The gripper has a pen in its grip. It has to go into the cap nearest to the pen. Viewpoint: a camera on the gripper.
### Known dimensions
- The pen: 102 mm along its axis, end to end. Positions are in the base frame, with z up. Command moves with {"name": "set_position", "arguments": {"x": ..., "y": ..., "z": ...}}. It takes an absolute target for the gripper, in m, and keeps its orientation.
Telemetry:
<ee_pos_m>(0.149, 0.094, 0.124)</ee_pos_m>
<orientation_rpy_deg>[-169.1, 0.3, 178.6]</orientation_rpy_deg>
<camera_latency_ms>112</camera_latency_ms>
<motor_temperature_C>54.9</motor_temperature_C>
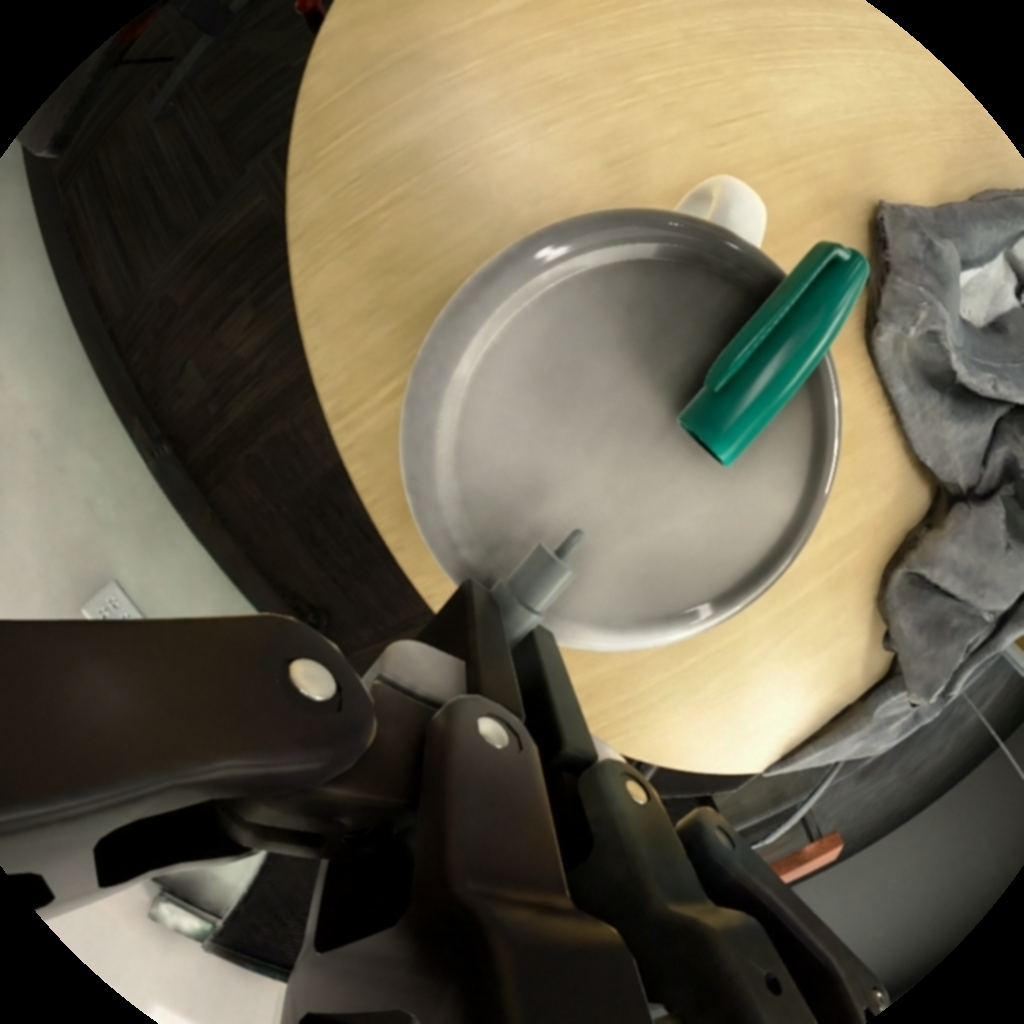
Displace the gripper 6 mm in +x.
{"name": "set_position", "arguments": {"x": 0.155, "y": 0.094, "z": 0.124}}
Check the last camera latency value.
112 ms
